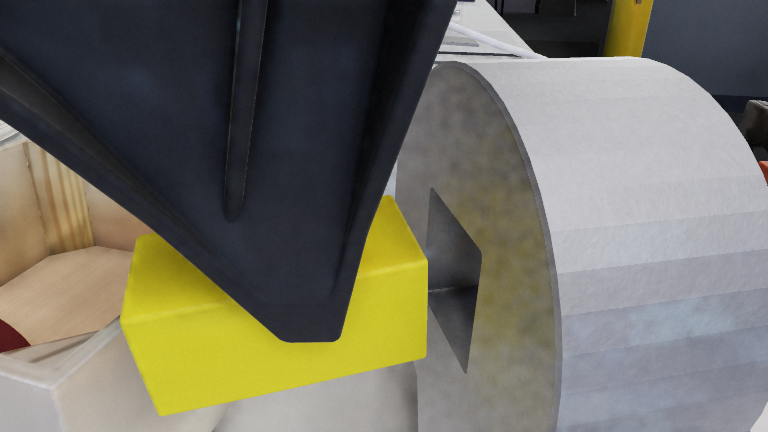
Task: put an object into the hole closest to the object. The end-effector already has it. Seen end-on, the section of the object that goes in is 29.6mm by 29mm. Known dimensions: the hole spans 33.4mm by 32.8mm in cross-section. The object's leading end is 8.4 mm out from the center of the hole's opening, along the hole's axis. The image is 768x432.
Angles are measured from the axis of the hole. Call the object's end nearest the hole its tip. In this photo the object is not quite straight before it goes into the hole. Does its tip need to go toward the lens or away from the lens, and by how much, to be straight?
Away from the lens, 2°

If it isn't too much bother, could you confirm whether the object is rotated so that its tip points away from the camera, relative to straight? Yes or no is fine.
No

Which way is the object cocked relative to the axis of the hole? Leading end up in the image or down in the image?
Up

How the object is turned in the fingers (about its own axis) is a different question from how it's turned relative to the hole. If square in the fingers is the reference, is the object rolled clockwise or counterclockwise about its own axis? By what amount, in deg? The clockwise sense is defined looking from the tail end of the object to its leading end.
Clockwise, 5 degrees

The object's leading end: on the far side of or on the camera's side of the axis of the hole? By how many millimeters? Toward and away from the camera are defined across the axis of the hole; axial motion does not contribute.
Far side, 3 mm

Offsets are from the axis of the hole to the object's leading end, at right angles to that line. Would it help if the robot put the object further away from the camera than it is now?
No

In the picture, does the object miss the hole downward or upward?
It misses upward in the picture.

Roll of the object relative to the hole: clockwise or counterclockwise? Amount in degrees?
Clockwise, 4 degrees

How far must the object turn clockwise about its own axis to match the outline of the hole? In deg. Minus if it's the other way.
-4

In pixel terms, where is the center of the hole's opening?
(447, 276)

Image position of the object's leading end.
(409, 273)

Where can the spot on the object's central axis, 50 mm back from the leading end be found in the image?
(193, 315)

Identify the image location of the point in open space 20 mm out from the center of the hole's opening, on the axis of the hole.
(365, 285)

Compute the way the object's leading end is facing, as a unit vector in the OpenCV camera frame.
[0.97, -0.16, 0.20]

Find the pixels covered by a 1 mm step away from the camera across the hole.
1.4

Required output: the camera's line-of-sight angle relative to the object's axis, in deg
77 degrees

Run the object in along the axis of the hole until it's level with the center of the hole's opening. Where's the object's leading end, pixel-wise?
(443, 270)
